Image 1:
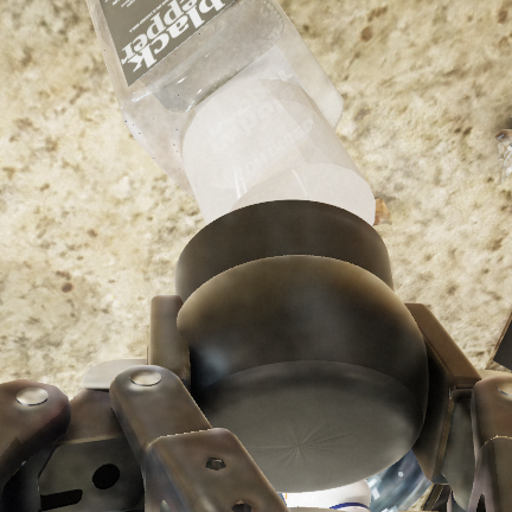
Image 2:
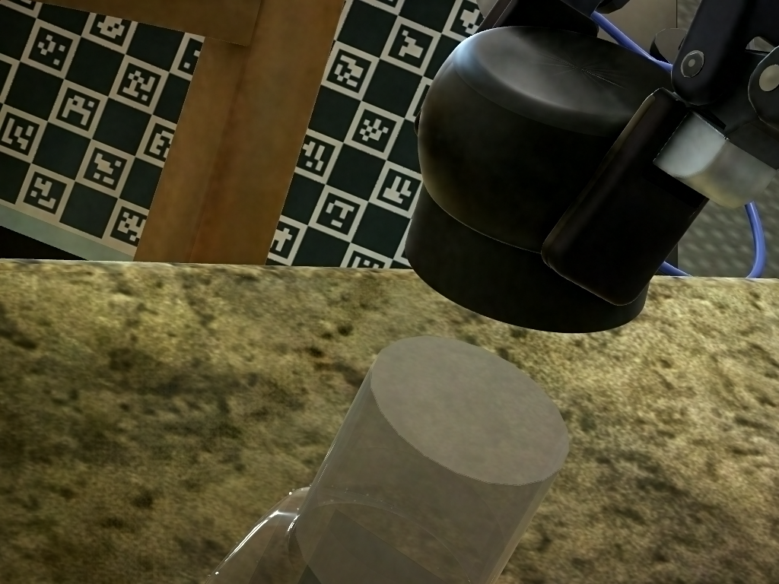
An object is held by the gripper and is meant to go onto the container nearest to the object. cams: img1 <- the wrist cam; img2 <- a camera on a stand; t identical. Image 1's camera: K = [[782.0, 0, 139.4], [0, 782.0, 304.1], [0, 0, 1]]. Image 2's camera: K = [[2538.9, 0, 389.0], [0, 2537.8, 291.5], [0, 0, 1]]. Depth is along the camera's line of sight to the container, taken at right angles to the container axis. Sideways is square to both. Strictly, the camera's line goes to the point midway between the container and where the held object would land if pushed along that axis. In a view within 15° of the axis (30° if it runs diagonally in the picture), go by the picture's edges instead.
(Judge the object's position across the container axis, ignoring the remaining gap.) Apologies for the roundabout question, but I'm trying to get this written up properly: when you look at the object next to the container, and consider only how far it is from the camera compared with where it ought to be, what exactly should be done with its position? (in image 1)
Move it farther from the camera

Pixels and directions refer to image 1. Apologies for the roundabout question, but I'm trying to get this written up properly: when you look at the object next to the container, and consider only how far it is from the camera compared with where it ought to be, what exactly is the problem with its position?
It's too close to the camera

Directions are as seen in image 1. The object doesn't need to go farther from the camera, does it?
Yes, it does.

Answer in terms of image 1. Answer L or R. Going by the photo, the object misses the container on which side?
L

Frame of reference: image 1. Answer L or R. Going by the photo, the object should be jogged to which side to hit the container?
R

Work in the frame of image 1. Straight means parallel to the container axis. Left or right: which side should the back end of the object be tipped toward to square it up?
Right
